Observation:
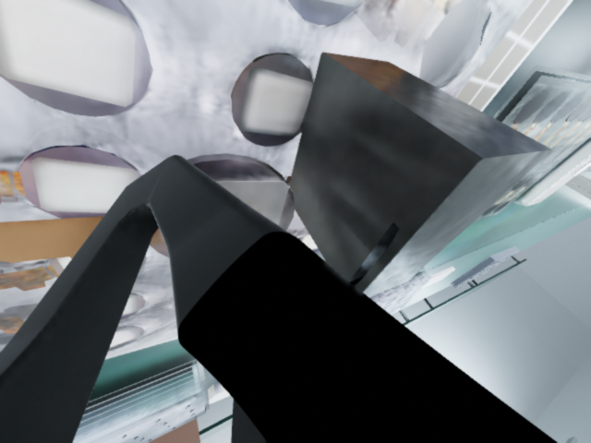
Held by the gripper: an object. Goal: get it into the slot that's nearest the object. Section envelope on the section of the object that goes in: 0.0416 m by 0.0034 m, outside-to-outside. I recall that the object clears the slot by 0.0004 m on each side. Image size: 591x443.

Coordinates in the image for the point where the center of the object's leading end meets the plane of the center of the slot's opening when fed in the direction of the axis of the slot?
(372,198)
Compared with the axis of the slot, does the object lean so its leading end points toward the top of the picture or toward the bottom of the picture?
down
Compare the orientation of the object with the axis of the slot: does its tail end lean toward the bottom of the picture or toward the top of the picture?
up
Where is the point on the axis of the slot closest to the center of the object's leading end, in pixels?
(297,285)
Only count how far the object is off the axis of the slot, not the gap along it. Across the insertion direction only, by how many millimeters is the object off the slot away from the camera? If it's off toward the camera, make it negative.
-10.9 mm
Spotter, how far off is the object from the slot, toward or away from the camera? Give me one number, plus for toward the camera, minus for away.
+10.9 mm
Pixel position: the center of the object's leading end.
(292,213)
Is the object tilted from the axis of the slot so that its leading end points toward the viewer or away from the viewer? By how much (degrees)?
toward, 2.5°
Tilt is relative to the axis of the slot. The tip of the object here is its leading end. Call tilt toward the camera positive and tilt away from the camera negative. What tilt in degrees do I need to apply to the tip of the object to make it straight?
-2.5°
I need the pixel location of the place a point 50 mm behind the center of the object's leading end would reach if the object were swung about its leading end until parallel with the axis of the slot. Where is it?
(96,250)
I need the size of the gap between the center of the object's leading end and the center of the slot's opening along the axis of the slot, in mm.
33.7 mm
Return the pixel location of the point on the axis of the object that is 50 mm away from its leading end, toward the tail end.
(98,236)
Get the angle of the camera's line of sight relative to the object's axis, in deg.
68.2°
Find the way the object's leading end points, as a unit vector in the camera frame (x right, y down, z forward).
[0.92, -0.12, 0.38]
